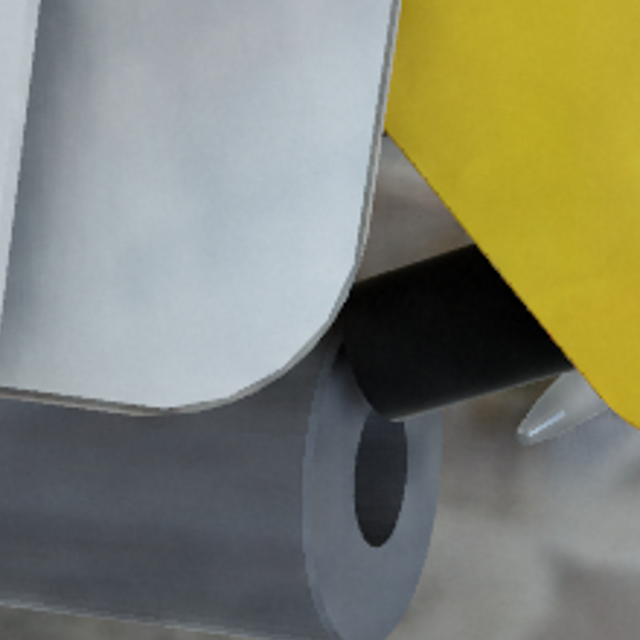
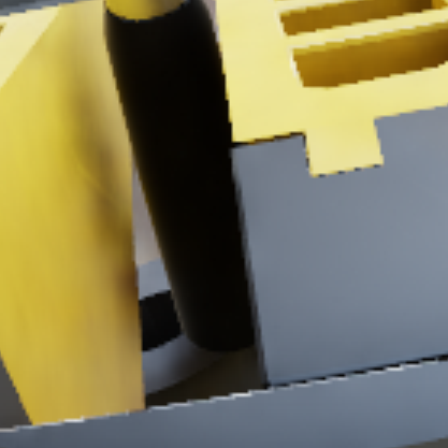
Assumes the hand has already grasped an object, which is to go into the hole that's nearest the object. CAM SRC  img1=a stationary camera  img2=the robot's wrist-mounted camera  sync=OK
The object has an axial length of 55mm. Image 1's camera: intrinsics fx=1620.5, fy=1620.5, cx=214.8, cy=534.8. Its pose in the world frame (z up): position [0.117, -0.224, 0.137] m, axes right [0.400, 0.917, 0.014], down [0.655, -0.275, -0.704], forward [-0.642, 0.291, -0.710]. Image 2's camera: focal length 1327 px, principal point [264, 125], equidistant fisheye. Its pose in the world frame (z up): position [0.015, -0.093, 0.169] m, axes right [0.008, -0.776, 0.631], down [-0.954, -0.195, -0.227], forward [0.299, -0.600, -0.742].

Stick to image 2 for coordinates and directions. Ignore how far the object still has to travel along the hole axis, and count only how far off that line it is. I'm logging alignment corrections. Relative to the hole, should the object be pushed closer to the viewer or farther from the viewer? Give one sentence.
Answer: It should be pushed farther from the viewer.
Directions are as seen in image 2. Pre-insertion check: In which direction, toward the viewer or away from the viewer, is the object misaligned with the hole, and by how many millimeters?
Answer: Toward the viewer, 9.3 mm
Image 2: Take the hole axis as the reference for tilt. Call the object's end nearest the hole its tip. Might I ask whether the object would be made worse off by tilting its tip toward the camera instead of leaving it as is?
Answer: No
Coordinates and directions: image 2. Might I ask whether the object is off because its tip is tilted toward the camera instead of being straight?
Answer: No
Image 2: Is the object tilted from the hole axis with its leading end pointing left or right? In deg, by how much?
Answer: Left, 6°
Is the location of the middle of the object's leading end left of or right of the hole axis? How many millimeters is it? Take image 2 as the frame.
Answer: Right, 7.8 mm
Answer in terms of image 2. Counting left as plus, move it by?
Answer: 7.8 mm
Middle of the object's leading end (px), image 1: [379, 351]
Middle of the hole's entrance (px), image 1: [382, 473]
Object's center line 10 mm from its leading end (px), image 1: [504, 312]
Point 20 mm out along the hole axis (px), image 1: [638, 493]
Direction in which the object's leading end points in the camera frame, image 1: [-0.81, 0.21, 0.54]
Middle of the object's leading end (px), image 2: [228, 313]
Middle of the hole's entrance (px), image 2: [151, 321]
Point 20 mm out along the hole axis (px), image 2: [78, 166]
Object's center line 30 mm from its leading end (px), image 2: [169, 83]
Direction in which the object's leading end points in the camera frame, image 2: [0.15, 0.76, 0.63]
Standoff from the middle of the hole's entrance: 2.2 mm
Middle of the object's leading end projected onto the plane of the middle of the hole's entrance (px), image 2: [236, 330]
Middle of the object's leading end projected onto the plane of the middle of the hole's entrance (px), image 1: [352, 349]
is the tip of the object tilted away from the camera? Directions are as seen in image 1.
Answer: yes
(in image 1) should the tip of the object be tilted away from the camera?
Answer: no
